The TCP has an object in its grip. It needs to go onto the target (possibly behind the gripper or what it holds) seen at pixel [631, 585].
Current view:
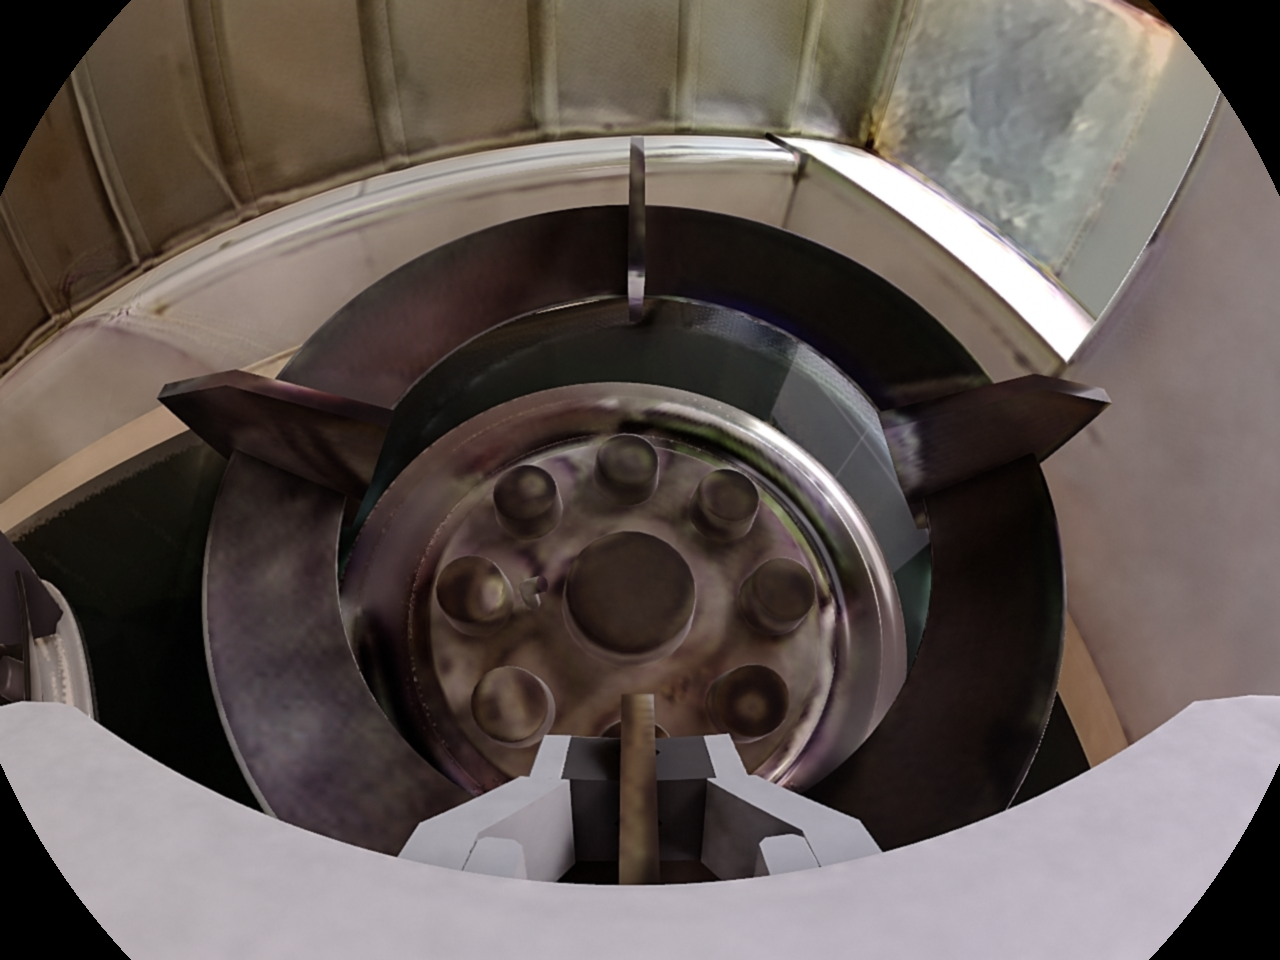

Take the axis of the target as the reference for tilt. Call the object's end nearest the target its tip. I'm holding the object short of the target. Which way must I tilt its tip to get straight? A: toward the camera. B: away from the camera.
A
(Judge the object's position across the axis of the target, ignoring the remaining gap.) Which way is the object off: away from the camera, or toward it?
away
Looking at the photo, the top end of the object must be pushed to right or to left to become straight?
right
